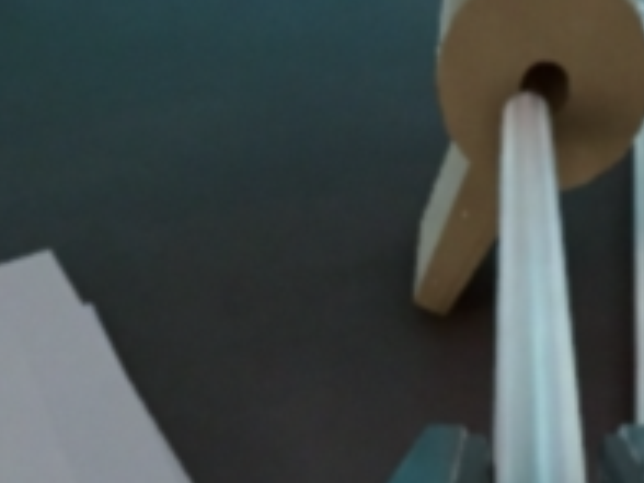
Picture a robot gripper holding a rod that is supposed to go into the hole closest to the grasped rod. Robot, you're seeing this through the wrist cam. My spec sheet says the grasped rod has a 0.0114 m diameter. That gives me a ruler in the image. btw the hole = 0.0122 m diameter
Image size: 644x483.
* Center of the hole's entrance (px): [545, 88]
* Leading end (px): [526, 117]
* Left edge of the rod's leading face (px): [502, 119]
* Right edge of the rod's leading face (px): [550, 114]
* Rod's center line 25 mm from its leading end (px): [527, 153]
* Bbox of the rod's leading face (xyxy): [502, 91, 550, 142]
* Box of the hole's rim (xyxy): [519, 61, 571, 115]
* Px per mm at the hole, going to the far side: 4.4
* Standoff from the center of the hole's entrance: 3.4 mm
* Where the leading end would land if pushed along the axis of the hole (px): [526, 110]

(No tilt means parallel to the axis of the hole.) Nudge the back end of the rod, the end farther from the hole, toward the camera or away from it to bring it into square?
Away from it

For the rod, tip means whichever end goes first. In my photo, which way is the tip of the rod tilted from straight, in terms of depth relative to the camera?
Away from the camera

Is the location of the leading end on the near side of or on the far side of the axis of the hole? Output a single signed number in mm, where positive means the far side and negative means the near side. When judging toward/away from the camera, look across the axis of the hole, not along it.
4.7
